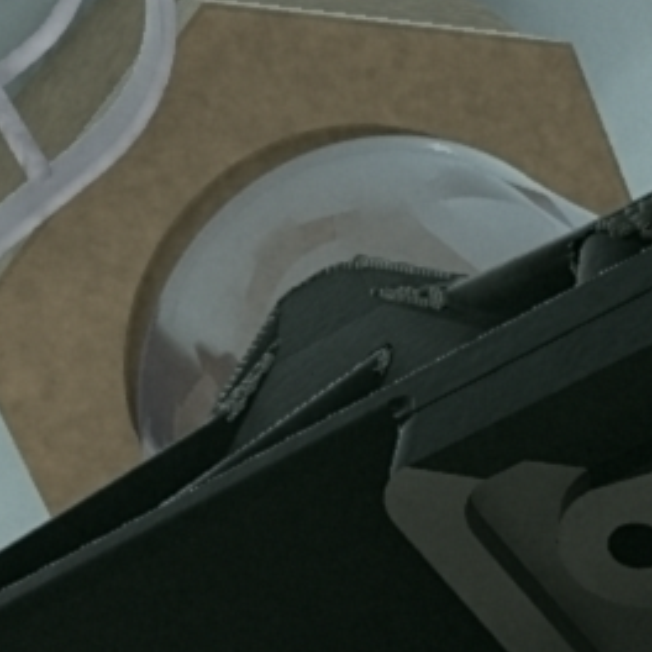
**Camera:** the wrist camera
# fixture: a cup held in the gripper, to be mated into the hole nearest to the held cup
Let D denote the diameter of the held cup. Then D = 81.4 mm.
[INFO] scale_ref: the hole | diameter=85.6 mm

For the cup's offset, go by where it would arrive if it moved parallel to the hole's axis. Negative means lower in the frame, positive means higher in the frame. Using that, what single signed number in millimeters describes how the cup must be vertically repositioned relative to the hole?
-4.5 mm

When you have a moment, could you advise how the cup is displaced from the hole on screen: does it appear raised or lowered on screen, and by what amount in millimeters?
Raised, 4.5 mm
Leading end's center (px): (385, 380)
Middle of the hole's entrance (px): (355, 351)
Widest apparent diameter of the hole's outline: 463 px
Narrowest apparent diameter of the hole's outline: 428 px
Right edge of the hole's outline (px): (568, 334)
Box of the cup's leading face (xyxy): [138, 137, 609, 621]
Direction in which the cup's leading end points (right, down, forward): [-0.30, -0.07, 0.95]
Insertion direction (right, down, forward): [-0.27, -0.09, 0.96]
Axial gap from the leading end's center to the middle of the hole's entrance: 33.8 mm
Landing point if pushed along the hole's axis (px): (338, 328)
